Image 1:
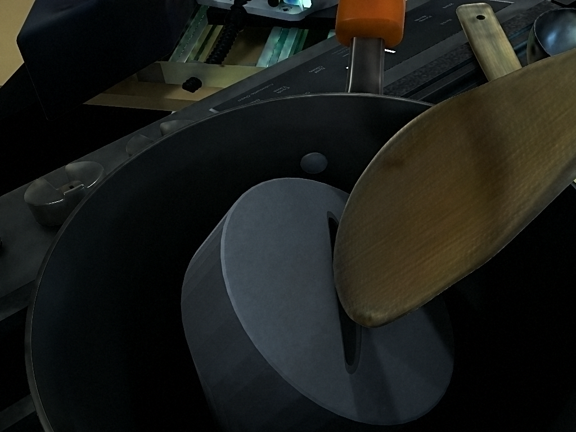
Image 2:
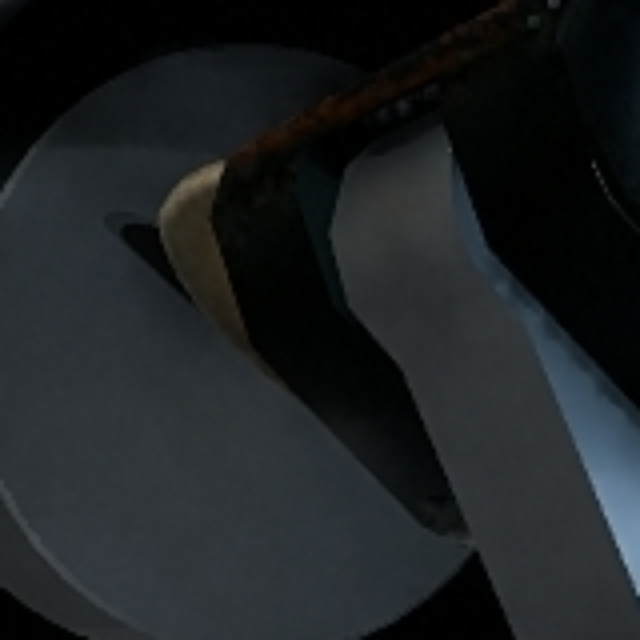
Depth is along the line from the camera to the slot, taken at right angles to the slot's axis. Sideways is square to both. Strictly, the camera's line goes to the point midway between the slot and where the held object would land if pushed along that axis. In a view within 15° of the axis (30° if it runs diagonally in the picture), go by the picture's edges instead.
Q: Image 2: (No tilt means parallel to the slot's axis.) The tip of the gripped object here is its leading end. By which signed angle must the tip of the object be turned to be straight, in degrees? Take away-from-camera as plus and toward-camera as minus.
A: +5°

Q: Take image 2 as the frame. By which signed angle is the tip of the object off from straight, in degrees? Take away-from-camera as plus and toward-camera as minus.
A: -5°

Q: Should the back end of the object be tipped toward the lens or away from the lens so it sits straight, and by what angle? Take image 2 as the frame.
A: Toward the lens, 5°

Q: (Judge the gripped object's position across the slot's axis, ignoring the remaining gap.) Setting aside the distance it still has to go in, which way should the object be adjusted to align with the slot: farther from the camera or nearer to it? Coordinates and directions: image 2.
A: Farther
